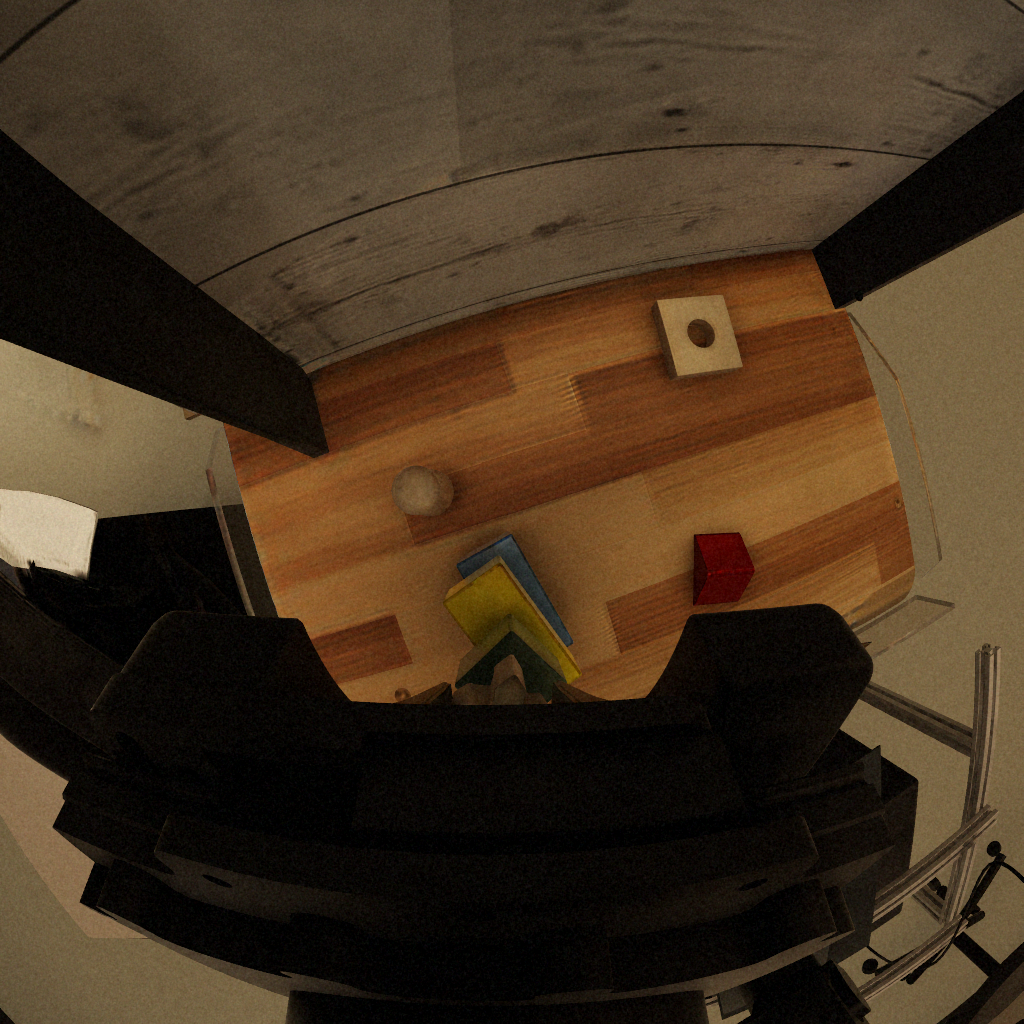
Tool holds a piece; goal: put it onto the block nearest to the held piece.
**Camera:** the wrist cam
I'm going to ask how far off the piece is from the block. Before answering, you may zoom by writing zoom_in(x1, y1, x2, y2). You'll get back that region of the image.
zoom_in(380, 620, 610, 850)
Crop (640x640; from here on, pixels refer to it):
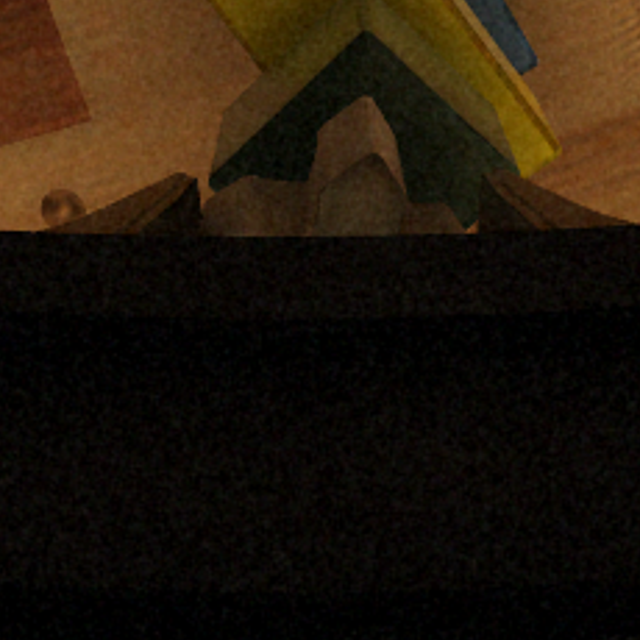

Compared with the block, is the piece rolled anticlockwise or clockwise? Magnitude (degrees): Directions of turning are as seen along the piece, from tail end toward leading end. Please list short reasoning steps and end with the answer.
Across its leading end, its midline runs from (256, 277) to (423, 168)
Matched to the block, that would run from (268, 289) to (411, 154)
So it's rolled about 10° clockwise
So: Clockwise, 10°

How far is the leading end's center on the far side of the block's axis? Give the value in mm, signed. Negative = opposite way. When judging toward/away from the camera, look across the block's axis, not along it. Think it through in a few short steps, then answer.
Leading end at (339, 223), block at (365, 184)
Gap along the axis ≈ 6.9 mm
Pushed straight on, it lands at (337, 203)
Its miss has a component of 16.7 px further from the camera
Scale that way ≈ 7.22 px/mm
Offset = 16.7 / 7.22 = 2.3 mm
So: 2.3

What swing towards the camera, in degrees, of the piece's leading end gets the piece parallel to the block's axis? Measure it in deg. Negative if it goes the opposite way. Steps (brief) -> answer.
Leading end at (339, 223)
10 mm back along its center line: (340, 251)
If it were straight, that would be at (341, 256)
The difference has a component of 4.6 px nearer to the camera
At about 7.75 px/mm, that's 4.6 / 7.75 = 0.6 mm
Its tail end leans asin(0.6 / 10) = 3° that way, so its leading end points further from the camera
So: 3
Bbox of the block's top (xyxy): [203, 29, 527, 327]
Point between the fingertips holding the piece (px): (330, 202)
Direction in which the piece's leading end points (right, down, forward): [-0.03, 0.04, 1.00]
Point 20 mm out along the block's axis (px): (373, 245)
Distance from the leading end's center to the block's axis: 4.4 mm
